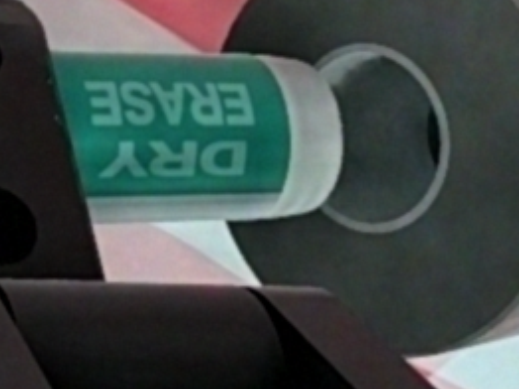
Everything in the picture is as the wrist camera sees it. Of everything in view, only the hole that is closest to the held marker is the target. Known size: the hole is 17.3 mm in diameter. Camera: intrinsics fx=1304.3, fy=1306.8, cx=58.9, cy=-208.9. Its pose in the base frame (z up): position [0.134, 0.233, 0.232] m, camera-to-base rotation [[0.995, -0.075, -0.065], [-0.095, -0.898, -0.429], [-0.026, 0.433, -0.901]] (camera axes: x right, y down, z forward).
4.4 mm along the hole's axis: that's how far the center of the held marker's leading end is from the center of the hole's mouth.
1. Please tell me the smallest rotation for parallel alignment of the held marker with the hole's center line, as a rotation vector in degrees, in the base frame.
[1, 17, -14]

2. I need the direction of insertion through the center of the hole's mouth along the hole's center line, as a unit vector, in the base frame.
[0.64, -0.52, -0.56]

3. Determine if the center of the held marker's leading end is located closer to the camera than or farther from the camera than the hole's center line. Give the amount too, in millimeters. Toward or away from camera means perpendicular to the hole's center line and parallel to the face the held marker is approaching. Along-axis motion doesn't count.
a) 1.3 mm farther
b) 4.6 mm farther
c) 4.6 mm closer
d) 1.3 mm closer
b

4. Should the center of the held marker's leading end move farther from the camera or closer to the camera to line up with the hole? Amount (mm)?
Closer, 4.6 mm

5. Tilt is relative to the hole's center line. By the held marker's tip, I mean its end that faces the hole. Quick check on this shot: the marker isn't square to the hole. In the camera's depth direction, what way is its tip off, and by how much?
Toward the camera, 22°

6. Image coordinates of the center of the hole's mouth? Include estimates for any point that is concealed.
x=365, y=136

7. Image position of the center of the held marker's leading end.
x=304, y=135

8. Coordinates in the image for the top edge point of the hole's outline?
x=360, y=52

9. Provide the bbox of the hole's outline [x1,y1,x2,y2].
[296, 52, 440, 223]

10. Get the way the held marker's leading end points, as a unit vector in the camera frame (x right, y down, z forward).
[0.92, 0.10, 0.39]

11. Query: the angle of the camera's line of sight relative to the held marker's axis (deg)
56°

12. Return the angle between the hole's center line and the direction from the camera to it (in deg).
32°

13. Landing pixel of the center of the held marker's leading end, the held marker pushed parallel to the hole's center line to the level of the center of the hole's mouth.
x=328, y=135
